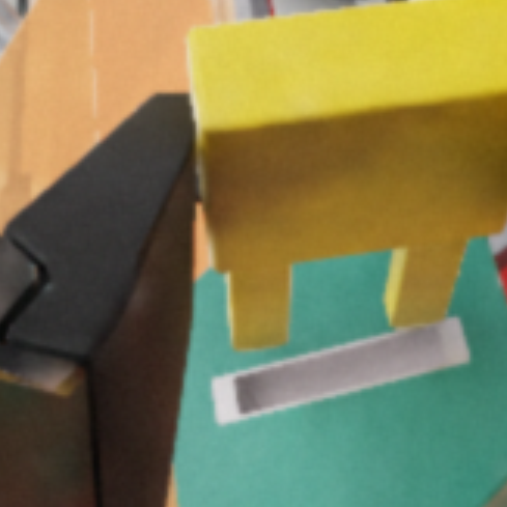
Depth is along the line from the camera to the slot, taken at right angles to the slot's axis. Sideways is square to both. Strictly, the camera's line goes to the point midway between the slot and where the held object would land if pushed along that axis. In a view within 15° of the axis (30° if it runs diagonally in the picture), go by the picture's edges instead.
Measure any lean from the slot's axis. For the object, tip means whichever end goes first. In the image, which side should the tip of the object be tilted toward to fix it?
Right
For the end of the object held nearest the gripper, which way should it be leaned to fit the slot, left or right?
left
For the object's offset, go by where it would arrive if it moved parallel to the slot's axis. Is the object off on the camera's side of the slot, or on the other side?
the other side
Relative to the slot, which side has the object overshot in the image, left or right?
Right
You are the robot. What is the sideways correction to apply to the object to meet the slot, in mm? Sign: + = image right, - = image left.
-2.1 mm
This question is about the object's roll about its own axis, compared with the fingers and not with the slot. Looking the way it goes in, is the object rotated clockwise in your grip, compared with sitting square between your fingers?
No
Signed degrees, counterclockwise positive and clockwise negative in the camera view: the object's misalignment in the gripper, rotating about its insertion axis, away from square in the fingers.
10°
